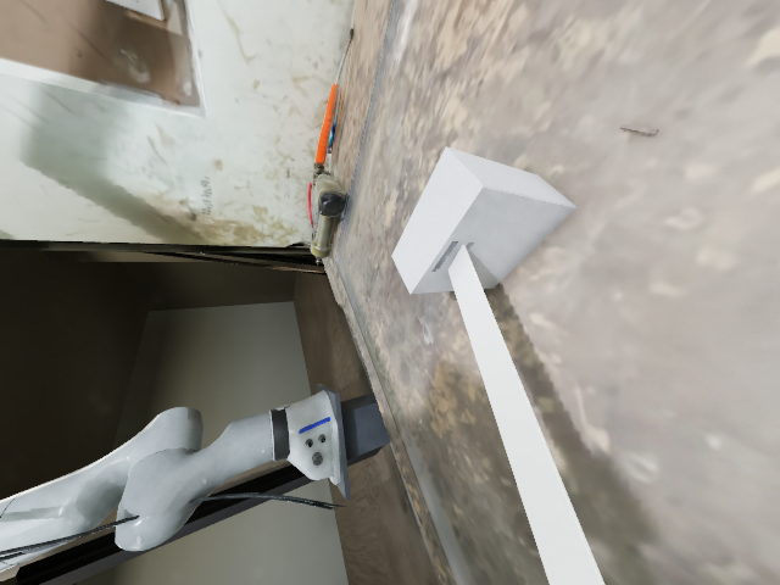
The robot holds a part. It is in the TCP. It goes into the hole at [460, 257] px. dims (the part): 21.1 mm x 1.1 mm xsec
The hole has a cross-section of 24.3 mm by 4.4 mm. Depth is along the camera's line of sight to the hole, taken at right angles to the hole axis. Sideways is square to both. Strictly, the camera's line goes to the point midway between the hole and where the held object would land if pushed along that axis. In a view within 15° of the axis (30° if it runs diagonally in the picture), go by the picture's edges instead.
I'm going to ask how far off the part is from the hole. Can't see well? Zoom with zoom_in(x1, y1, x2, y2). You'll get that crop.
zoom_in(380, 210, 540, 370)
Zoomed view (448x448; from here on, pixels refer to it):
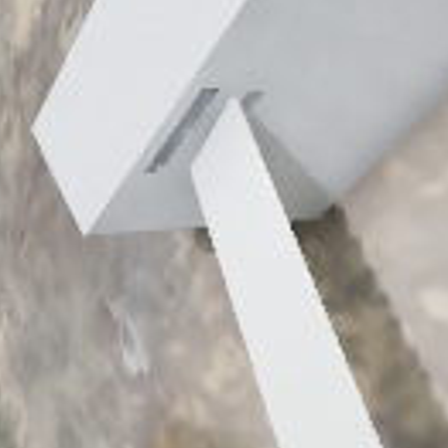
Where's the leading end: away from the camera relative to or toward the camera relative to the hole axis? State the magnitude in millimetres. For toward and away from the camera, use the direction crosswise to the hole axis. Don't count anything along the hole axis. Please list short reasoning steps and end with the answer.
Leading end at (211,135), hole at (224,133)
Gap along the axis ≈ 2.2 mm
Pushed straight in, it lands at (206,127)
Its miss has a component of 14.5 px toward the camera
Scale that way ≈ 2.44 px/mm
Offset = 14.5 / 2.44 = 5.9 mm
Answer: 5.9 mm toward
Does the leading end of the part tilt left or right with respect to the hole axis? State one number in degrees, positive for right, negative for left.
10
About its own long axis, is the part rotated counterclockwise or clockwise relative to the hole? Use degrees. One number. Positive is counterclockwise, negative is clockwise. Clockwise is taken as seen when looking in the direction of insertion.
8
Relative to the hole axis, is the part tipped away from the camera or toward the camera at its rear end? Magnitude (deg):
12° toward
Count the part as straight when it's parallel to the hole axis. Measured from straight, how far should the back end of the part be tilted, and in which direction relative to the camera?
12°, away from the camera
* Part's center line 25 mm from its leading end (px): (246,229)
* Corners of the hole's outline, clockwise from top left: (249,90), (265,91), (201,172), (186,172)
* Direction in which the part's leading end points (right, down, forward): [-0.09, -0.78, 0.62]
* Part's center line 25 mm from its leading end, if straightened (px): (276,229)
